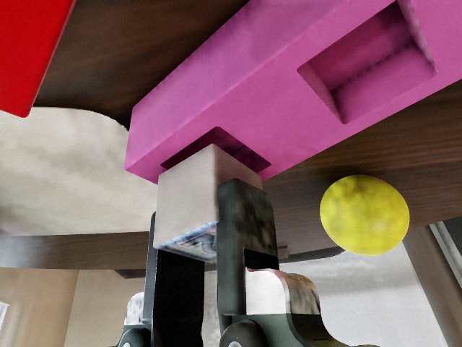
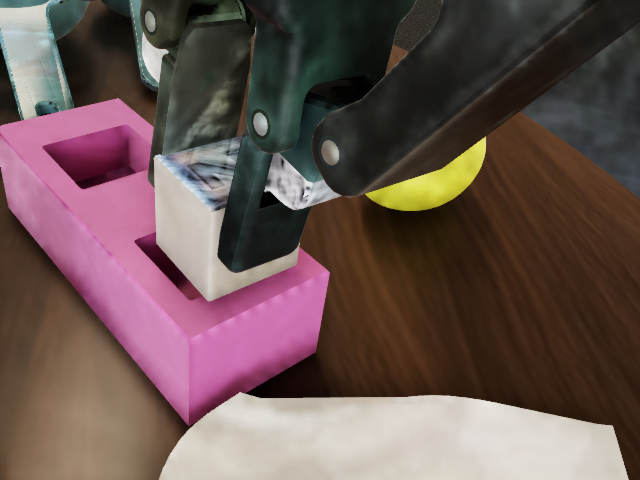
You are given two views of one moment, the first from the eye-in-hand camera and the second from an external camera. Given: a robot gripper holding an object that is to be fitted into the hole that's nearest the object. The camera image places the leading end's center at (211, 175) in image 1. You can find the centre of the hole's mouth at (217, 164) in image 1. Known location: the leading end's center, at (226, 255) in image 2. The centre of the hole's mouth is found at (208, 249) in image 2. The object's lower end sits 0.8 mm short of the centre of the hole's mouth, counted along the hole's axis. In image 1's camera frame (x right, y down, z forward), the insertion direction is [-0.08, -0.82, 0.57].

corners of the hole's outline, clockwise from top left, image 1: (159, 165), (216, 124), (272, 164), (217, 194)
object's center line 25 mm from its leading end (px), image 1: (214, 237)
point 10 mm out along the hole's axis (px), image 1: (218, 187)
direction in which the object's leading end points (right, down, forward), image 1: [-0.08, -0.82, 0.56]
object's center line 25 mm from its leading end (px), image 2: (232, 177)
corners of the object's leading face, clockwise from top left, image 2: (154, 244), (242, 214), (298, 265), (208, 303)
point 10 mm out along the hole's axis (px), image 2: (209, 220)
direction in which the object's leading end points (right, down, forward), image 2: [-0.14, 0.78, 0.61]
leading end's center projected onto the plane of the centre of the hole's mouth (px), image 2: (226, 257)
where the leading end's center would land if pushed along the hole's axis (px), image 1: (210, 173)
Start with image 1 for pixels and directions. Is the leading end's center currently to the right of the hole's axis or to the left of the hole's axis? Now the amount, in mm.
left, 2.5 mm
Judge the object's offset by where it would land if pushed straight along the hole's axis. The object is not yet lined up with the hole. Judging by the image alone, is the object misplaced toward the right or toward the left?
Toward the left
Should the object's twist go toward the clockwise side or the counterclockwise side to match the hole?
counterclockwise
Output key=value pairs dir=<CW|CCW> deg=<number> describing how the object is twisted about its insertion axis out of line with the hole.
dir=CW deg=2
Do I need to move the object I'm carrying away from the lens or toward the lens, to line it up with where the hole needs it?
I need to move it toward the lens.
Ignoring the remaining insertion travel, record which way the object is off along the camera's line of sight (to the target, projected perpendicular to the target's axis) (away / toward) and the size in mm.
Away, 5.2 mm
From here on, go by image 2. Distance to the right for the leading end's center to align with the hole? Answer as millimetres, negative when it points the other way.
-4.9
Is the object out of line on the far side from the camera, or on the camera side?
On the camera side, 3.0 mm.
